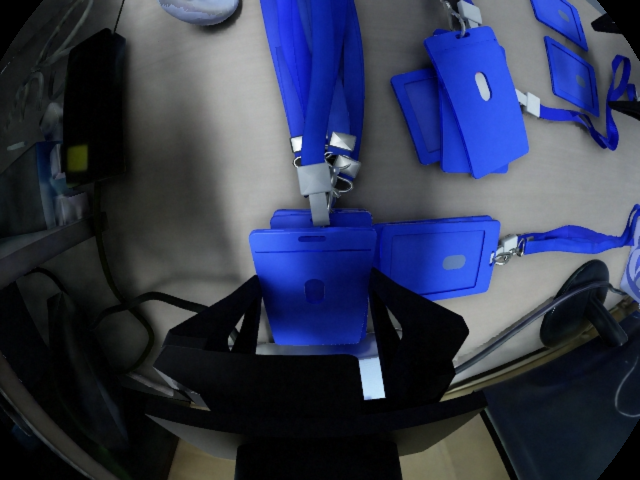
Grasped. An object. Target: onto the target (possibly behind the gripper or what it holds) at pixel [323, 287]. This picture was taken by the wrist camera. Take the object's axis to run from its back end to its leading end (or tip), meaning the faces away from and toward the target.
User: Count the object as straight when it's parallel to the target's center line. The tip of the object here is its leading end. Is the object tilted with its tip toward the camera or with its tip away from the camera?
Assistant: It's tilted 16.6° with its tip toward the camera.
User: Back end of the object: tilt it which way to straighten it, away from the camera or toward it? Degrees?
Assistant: Toward the camera, 16.6°
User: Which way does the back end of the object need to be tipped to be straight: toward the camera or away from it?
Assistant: The back end needs to be tipped toward the camera.
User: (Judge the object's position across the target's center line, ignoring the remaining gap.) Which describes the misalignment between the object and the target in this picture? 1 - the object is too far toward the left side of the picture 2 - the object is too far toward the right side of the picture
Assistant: 1
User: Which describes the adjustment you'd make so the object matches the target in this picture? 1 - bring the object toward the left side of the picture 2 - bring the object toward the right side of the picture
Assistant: 2
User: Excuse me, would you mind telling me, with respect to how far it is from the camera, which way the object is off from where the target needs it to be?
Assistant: Too near the camera
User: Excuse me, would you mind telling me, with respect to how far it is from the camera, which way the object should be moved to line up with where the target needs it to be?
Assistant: Farther from the camera
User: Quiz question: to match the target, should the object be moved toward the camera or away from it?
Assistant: Away from it
